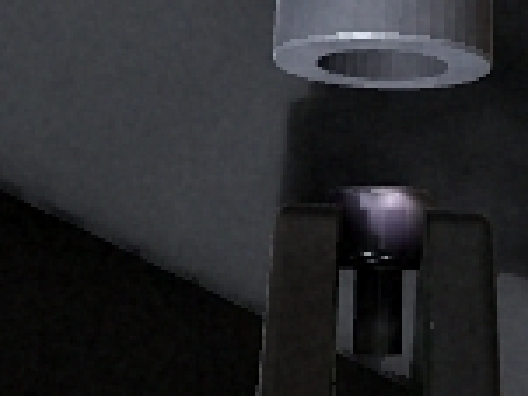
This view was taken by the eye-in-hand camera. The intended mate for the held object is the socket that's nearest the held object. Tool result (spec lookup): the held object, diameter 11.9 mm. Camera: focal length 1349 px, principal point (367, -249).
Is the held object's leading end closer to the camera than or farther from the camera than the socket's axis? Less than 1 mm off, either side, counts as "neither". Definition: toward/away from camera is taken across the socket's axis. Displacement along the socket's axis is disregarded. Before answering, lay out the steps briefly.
Leading end at (380, 188), socket at (382, 65)
Gap along the axis ≈ 12.4 mm
Pushed straight in, it lands at (384, 70)
Its miss has a component of 5.0 px farther from the camera
Scale that way ≈ 2.07 px/mm
Offset = 5.0 / 2.07 = 2.4 mm
=> farther
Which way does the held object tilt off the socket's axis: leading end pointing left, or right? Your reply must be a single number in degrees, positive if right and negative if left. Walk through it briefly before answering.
Leading end at (380, 188)
10 mm back along its center line: (378, 290)
If it were straight, that would be at (376, 290)
The difference has a component of 1.6 px right
At about 9.73 px/mm, that's 1.6 / 9.73 = 0.2 mm
Its tail end leans asin(0.2 / 10) = 1° that way, so its leading end points left
=> -1
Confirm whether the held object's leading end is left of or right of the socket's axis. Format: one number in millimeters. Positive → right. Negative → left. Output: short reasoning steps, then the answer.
Leading end at (380, 188), socket at (382, 65)
Gap along the axis ≈ 12.4 mm
Pushed straight in, it lands at (384, 70)
Its miss has a component of 2.1 px right
Scale that way ≈ 9.18 px/mm
Offset = 2.1 / 9.18 = 0.2 mm
=> 0.2
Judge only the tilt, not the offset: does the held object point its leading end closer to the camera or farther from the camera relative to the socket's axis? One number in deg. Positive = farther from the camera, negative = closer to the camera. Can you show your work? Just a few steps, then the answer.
If it were straight, the held object would be seen about 82° from end-on
It's seen about 87° from end-on
Its tail end leans 87 - 82 = 5° farther from the camera, so its leading end points closer to the camera
=> -5
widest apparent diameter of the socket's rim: 133 px
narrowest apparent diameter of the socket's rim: 30 px
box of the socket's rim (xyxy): [315, 49, 448, 79]
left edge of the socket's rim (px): (315, 62)
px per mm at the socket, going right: 9.3
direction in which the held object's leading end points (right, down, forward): [0.02, -0.93, 0.36]
